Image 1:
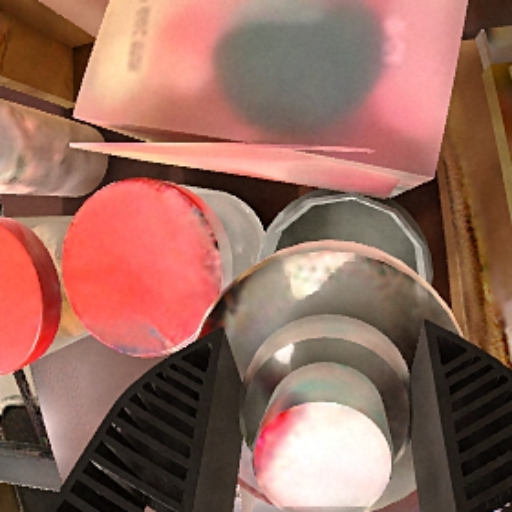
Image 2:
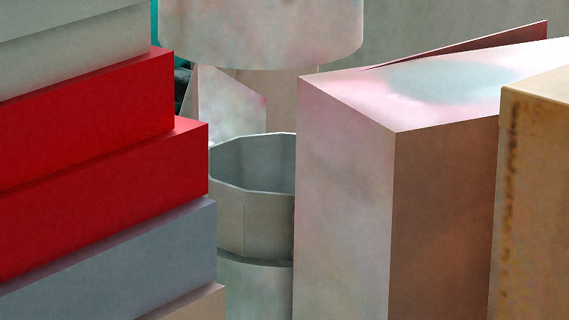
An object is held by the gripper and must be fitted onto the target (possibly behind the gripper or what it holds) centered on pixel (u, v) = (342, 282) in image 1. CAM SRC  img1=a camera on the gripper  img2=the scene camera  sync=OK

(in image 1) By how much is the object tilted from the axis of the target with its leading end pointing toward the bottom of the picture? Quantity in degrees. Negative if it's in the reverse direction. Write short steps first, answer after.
Leading end at x=330, y=366
50 mm back along its center line: x=323, y=451
If it were straight, that would be at x=315, y=457
The difference has a component of 5.8 px toward the top of the picture
At about 5.73 px/mm, that's 5.8 / 5.73 = 1.0 mm
Its tail end leans asin(1.0 / 50) = 1° that way, so its leading end points toward the bottom of the picture
=> 1
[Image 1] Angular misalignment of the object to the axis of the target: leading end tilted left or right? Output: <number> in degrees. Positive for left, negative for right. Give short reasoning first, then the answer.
Leading end at x=330, y=366
50 mm back along its center line: x=323, y=451
If it were straight, that would be at x=315, y=457
The difference has a component of 7.3 px right
At about 6.53 px/mm, that's 7.3 / 6.53 = 1.1 mm
Its tail end leans asin(1.1 / 50) = 1° that way, so its leading end points left
=> 1
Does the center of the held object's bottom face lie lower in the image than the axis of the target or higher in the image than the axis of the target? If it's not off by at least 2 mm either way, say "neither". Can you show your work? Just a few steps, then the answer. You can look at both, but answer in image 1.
Leading end at x=330, y=366, target at x=342, y=282
Gap along the axis ≈ 34.8 mm
Pushed straight on, it lands at x=335, y=334
Its miss has a component of 51.3 px toward the bottom of the picture
Scale that way ≈ 3.21 px/mm
Offset = 51.3 / 3.21 = 16.0 mm
=> lower
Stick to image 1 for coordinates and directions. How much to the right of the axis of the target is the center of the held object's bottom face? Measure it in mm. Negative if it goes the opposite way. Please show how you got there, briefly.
Leading end at x=330, y=366, target at x=342, y=282
Gap along the axis ≈ 34.8 mm
Pushed straight on, it lands at x=335, y=334
Its miss has a component of 6.8 px left
Scale that way ≈ 3.26 px/mm
Offset = 6.8 / 3.26 = 2.1 mm
=> -2.1
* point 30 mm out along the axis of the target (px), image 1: x=339, y=298
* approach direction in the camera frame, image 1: [0.05, -0.08, 1.00]
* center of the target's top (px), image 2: x=287, y=162
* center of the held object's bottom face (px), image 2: x=260, y=37
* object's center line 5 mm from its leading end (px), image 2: x=260, y=21
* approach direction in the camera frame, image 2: [-0.02, 0.94, 0.34]
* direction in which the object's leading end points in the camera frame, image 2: [-0.01, 0.93, 0.37]
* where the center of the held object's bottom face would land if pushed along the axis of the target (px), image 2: x=259, y=146
